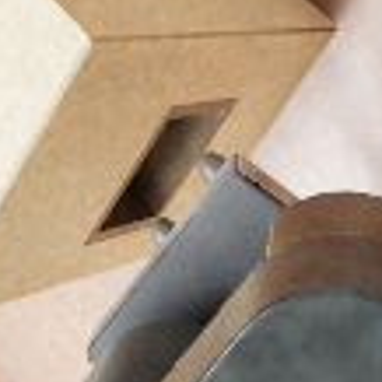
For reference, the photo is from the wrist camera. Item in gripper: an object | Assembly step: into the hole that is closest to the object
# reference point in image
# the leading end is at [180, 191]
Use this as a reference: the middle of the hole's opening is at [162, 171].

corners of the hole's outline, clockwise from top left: [169, 118], [226, 110], [155, 216], [96, 232]
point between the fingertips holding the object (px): [310, 330]
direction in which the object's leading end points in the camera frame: [-0.65, -0.63, 0.43]
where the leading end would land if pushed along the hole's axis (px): [147, 155]
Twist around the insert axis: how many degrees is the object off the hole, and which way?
6°, clockwise
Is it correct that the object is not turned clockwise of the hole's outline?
No
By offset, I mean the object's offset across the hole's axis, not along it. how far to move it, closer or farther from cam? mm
farther, 9.3 mm
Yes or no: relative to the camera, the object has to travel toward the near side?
No
